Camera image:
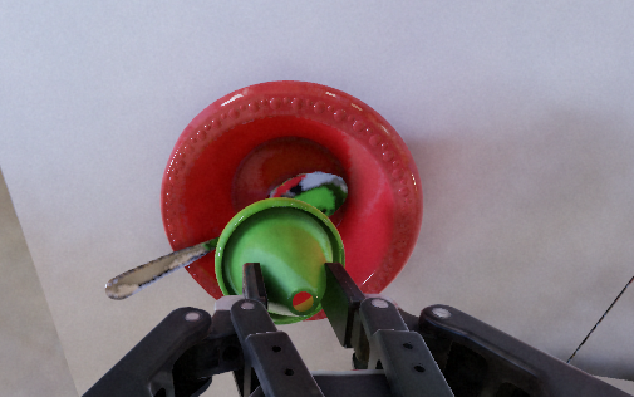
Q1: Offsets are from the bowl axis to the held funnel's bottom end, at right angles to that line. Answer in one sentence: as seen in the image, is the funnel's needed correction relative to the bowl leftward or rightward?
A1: Its needed correction is leftward.
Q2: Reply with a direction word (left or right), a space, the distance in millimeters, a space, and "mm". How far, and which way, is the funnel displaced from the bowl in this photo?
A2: right 2.8 mm
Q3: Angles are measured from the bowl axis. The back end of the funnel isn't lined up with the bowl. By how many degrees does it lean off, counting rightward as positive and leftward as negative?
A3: +10°
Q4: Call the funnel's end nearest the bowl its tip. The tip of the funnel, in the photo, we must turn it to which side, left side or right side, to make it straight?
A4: right
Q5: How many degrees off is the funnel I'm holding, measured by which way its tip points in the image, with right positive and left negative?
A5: -10°
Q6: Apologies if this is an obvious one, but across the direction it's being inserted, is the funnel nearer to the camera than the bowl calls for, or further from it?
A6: further
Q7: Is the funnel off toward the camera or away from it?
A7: away
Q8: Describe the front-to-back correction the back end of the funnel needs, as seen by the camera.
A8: Leaning away from the camera
